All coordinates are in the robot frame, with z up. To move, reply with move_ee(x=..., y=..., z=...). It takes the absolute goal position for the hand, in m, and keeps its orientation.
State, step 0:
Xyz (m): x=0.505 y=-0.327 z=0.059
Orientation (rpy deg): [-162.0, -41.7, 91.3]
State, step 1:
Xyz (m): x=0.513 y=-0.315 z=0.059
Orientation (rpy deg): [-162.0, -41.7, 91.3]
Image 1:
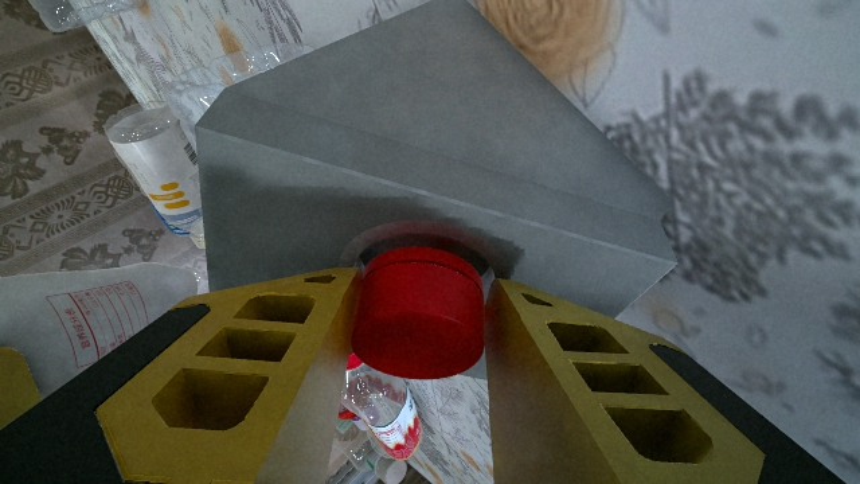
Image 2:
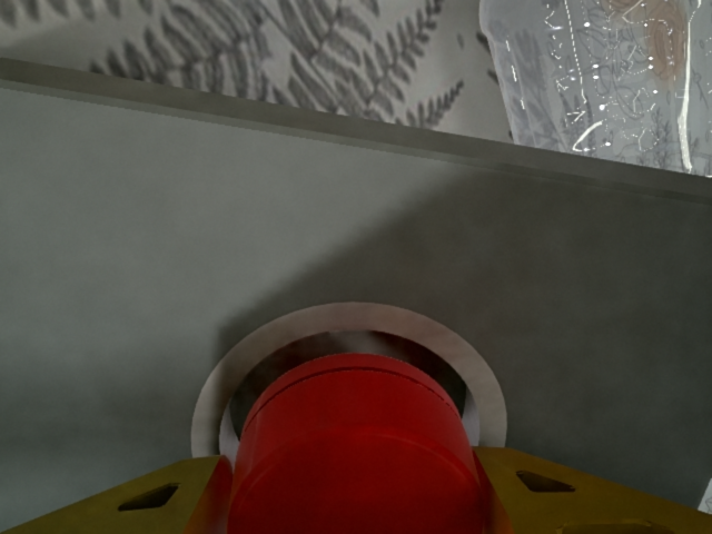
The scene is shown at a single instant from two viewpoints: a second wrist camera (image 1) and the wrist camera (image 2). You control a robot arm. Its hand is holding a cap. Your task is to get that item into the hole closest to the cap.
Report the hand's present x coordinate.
0.513
